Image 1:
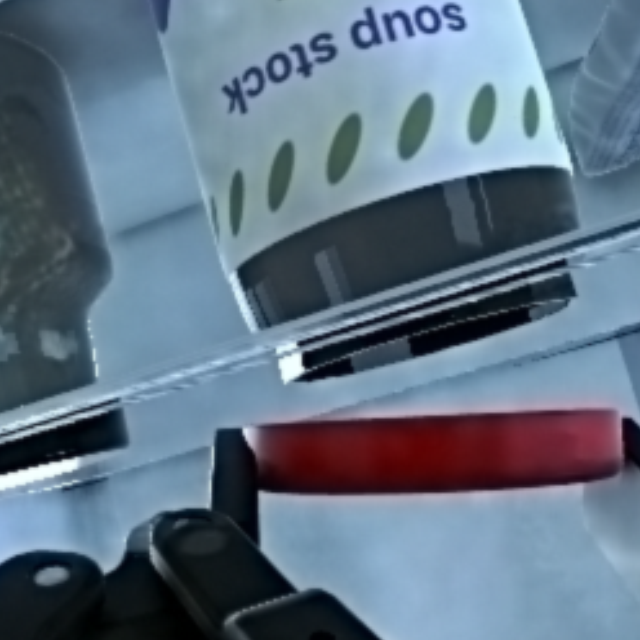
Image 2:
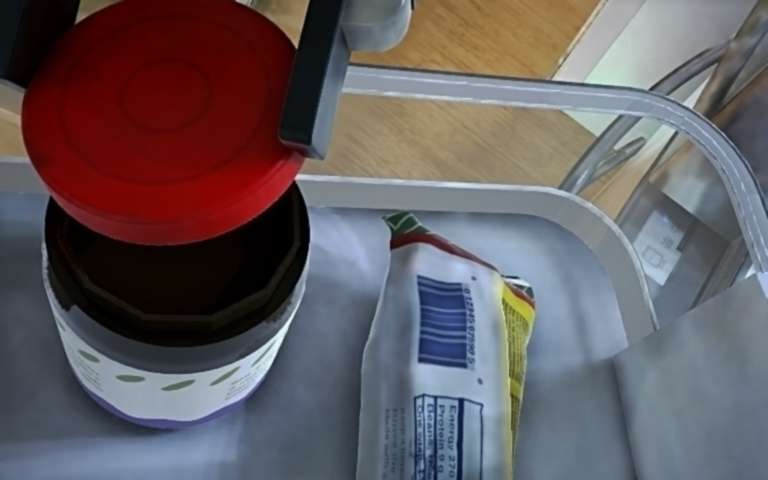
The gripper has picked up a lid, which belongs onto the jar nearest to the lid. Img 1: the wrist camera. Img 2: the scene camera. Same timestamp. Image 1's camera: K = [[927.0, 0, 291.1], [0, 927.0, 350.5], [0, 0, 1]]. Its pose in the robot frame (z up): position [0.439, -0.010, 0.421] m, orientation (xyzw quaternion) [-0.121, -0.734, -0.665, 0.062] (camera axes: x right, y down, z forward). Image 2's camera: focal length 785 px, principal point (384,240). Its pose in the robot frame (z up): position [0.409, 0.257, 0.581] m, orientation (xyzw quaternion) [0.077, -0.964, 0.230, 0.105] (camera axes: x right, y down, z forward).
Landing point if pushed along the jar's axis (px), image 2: (176,153)
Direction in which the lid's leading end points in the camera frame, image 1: [-0.05, -1.00, 0.08]
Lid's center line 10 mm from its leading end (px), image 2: (167,97)
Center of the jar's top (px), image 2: (183,210)

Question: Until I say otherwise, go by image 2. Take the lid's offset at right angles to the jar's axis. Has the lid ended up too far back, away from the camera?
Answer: Yes

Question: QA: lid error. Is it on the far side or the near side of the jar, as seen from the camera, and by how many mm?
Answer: Far side, 16.0 mm
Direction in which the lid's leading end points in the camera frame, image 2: [-0.03, 0.45, 0.89]
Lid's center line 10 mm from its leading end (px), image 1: (429,474)

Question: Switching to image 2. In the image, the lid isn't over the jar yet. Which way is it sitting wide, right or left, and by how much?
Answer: Left, 2.0 mm
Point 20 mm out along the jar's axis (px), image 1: (458,446)
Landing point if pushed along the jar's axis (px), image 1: (406,344)
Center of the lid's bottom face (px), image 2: (176,123)
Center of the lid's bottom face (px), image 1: (426,416)

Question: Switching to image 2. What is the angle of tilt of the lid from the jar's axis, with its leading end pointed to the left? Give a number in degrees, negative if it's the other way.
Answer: -12.0

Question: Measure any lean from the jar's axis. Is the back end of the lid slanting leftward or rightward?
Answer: It slants leftward.
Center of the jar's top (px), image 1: (429,344)
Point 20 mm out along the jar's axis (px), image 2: (184,168)
